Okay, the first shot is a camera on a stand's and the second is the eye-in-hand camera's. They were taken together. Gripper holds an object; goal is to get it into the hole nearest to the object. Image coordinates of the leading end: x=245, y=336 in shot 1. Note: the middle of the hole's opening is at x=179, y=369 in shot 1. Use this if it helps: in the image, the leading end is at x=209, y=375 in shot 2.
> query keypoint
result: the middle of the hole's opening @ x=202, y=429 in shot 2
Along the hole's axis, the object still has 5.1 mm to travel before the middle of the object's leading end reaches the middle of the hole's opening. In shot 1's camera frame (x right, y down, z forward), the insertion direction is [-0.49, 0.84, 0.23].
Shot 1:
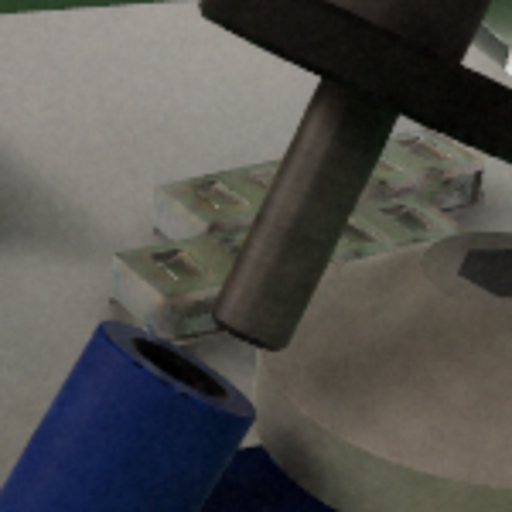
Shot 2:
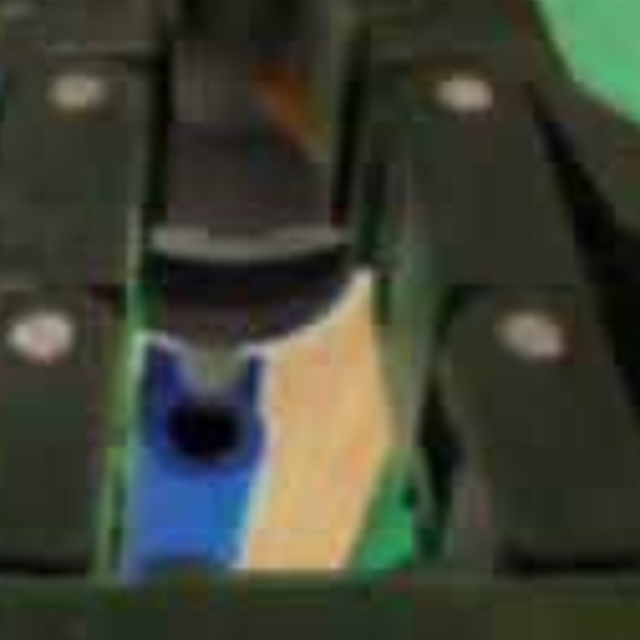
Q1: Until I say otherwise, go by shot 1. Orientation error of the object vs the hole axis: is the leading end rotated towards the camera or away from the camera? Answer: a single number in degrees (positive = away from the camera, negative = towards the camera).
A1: -3

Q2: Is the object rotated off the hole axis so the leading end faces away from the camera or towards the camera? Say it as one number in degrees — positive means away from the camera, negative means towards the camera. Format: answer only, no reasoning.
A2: -3

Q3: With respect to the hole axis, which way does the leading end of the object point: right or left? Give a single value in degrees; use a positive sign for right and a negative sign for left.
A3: 5

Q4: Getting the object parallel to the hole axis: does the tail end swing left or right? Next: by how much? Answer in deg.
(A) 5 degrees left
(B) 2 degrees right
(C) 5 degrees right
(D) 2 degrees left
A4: C

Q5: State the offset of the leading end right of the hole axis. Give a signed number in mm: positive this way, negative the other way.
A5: 3.8

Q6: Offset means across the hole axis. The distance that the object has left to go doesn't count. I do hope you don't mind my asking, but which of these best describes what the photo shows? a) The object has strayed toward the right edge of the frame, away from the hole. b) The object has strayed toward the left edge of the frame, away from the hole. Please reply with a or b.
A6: a

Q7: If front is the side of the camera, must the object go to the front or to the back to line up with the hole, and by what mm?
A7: To the front, 3.4 mm.

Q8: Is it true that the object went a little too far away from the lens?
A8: Yes
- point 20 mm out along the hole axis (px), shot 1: x=287, y=182
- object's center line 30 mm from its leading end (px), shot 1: x=386, y=41
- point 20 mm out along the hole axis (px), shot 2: x=225, y=328
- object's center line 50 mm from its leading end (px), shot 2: x=229, y=82
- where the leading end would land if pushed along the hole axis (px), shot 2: x=203, y=399
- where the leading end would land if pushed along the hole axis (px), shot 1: x=218, y=382
